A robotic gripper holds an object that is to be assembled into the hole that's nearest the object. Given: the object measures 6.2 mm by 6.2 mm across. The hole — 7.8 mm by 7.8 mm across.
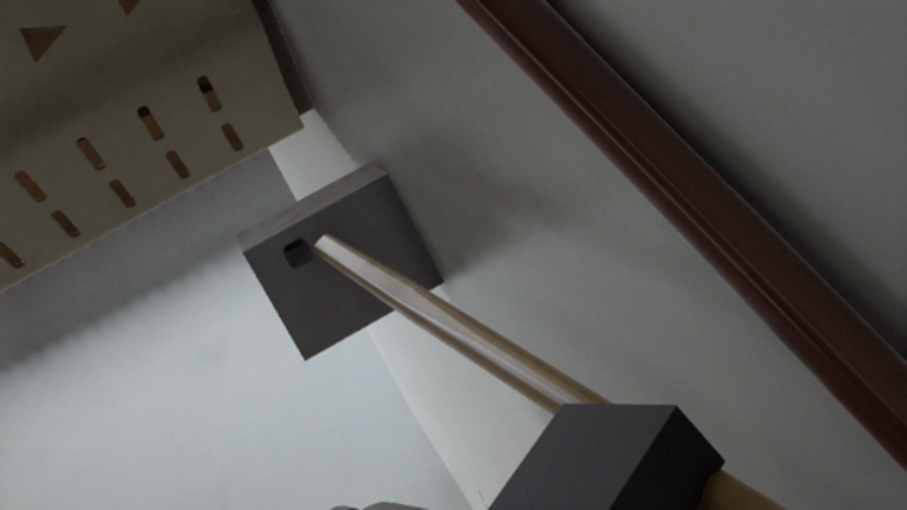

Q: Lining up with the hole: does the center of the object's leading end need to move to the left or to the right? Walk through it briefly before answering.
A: Leading end at (326,247), hole at (298,253)
Gap along the axis ≈ 25.2 mm
Pushed straight in, it lands at (315,232)
Its miss has a component of 18.1 px to the right
Scale that way ≈ 3.39 px/mm
Offset = 18.1 / 3.39 = 5.3 mm
Final answer: Left

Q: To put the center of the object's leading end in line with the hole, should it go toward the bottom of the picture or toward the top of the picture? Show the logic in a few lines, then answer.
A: Leading end at (326,247), hole at (298,253)
Gap along the axis ≈ 25.2 mm
Pushed straight in, it lands at (315,232)
Its miss has a component of 19.9 px toward the top of the picture
Scale that way ≈ 3.33 px/mm
Offset = 19.9 / 3.33 = 6.0 mm
Final answer: Down

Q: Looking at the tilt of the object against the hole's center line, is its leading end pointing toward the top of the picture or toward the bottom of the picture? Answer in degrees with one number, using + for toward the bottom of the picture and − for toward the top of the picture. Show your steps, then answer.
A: Leading end at (326,247)
50 mm back along its center line: (365,271)
If it were straight, that would be at (355,283)
The difference has a component of 11.0 px toward the top of the picture
At about 4.26 px/mm, that's 11.0 / 4.26 = 2.6 mm
Its rear end leans asin(2.6 / 50) = 3° that way, so its leading end points toward the bottom of the picture
Final answer: 3

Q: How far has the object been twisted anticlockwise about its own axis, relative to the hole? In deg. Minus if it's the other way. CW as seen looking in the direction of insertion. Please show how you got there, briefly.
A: Across its leading end, its midline runs from (319,255) to (334,238)
Matched to the hole, that would run from (317,252) to (336,241)
So it's rolled about 16° anticlockwise
Final answer: 16

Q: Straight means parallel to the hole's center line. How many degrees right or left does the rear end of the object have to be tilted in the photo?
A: 3° left.

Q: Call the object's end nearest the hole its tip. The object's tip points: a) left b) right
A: a
